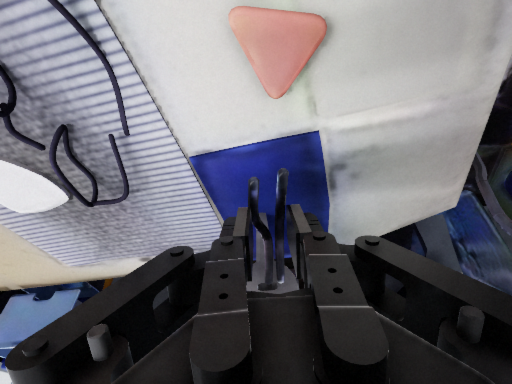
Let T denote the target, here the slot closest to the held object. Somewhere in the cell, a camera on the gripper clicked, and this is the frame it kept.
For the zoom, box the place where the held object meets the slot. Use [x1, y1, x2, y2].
[230, 200, 330, 300]
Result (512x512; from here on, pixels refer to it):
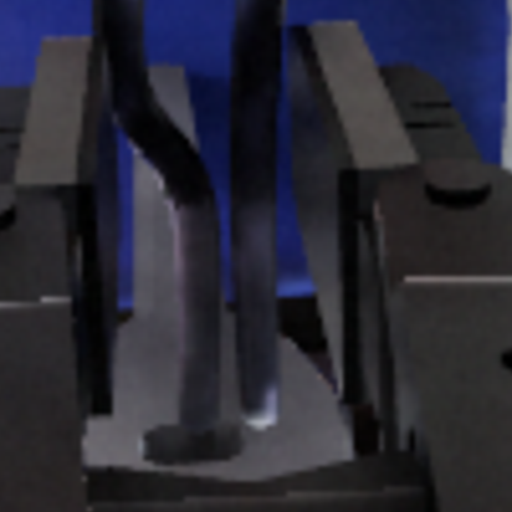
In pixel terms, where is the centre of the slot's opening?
(192, 443)
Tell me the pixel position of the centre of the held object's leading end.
(228, 425)
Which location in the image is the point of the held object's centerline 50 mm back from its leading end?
(230, 59)
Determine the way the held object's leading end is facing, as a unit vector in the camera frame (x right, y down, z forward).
[0.03, 0.90, 0.45]
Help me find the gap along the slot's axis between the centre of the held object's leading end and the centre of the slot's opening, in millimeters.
4.7 mm
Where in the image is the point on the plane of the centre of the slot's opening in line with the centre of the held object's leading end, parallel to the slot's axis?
(228, 443)
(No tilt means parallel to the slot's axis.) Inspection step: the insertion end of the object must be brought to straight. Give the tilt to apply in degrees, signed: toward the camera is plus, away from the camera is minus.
-20°
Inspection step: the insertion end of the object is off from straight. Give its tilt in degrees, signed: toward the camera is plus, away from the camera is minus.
20°
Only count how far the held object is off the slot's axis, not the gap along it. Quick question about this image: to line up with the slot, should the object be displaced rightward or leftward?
It should be displaced leftward.
